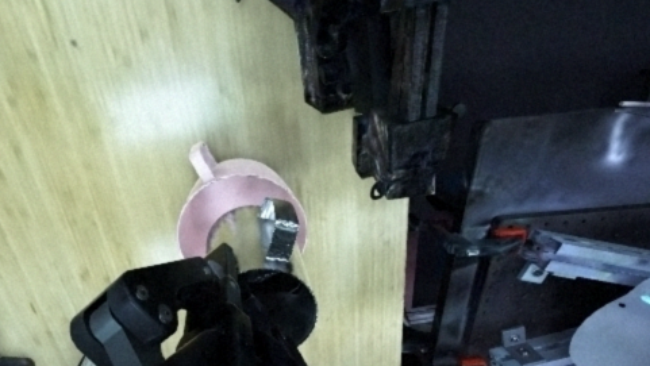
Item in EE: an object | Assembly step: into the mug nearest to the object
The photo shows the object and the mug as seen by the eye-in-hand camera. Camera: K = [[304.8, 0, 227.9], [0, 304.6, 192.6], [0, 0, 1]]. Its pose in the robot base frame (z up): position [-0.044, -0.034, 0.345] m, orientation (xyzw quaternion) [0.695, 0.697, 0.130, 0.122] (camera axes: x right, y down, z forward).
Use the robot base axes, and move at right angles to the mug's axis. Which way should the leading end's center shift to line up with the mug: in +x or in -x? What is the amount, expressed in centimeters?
0.8 cm +x
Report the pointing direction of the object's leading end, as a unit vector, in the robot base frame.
[0.01, 0.00, -1.00]
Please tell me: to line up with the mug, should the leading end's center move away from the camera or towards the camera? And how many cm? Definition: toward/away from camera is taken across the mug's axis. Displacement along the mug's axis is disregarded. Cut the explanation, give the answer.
0.7 cm away
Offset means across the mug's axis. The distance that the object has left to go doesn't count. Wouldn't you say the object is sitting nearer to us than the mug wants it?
Yes
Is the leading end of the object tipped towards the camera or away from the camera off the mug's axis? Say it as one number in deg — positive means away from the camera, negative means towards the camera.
0
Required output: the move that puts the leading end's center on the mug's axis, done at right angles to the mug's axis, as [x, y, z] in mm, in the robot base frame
[8.0, -5.5, 0.0]
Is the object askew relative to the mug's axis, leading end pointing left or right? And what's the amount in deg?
0 degrees
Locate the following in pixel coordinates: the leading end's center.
x=250, y=245
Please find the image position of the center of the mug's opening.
x=242, y=236
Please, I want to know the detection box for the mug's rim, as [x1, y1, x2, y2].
[178, 176, 305, 289]
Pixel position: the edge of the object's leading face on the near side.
x=245, y=205
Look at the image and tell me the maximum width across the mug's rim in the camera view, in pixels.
127
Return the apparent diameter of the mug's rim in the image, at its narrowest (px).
112
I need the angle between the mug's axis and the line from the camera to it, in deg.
29
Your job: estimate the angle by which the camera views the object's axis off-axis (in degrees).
30
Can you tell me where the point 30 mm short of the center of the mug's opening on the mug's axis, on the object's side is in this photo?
x=243, y=253
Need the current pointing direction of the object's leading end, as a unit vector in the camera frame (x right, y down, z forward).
[-0.01, -0.34, 0.94]
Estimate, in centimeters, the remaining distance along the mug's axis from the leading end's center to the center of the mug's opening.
Can't tell exactly from this far: about 0.4 to 3.5 cm. A closer look would help.
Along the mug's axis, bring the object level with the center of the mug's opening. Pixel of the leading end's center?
x=248, y=229
